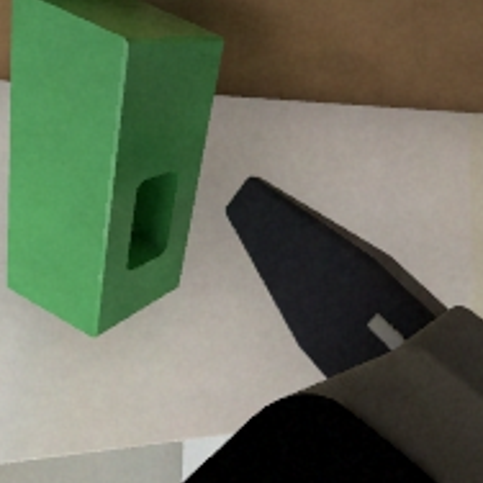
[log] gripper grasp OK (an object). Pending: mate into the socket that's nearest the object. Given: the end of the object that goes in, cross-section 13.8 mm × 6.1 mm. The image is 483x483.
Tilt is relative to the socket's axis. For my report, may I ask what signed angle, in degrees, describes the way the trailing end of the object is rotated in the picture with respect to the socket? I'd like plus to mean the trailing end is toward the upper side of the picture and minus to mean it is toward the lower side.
-17.3°
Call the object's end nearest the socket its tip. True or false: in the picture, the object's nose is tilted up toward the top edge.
True
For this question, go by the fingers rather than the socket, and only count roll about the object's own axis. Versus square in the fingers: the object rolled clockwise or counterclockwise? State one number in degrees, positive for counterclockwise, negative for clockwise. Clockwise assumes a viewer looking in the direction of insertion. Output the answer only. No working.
-3.2
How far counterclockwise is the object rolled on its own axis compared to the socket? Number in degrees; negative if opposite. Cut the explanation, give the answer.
-16.2
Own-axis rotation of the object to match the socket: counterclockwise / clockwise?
counterclockwise
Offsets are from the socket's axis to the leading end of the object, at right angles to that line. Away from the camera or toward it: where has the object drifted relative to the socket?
Away from it
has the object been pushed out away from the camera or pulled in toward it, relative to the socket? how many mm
pushed out away from the camera, 6.6 mm
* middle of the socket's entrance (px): (153, 220)
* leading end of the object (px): (239, 192)
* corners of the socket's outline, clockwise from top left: (137, 182), (180, 168), (166, 253), (125, 273)
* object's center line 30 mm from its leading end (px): (362, 317)
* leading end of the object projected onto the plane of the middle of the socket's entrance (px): (207, 176)
